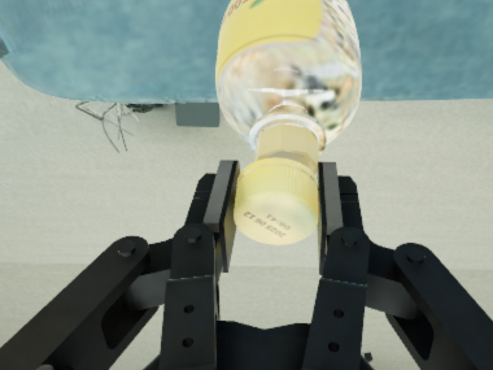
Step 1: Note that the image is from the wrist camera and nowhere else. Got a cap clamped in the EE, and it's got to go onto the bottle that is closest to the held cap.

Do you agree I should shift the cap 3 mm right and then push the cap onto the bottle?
No. Tilt the cap's back end 4° away from the camera, pivoting on its leading end. Then make that move, and guide it straight on.
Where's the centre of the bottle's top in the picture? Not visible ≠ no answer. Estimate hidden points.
(286, 169)
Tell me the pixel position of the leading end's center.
(277, 185)
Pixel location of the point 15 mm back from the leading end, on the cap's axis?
(275, 218)
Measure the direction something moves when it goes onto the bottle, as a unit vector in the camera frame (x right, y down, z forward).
[0.03, -0.72, 0.69]
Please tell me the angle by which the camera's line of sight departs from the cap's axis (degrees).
49°
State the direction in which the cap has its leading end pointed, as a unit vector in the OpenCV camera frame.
[0.04, -0.67, 0.74]
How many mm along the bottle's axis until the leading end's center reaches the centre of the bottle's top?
8 mm
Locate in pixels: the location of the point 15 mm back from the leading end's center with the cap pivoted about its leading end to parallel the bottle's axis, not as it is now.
(276, 219)
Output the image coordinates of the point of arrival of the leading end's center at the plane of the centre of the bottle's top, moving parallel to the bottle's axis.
(278, 169)
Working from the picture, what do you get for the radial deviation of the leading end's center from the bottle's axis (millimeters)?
3 mm
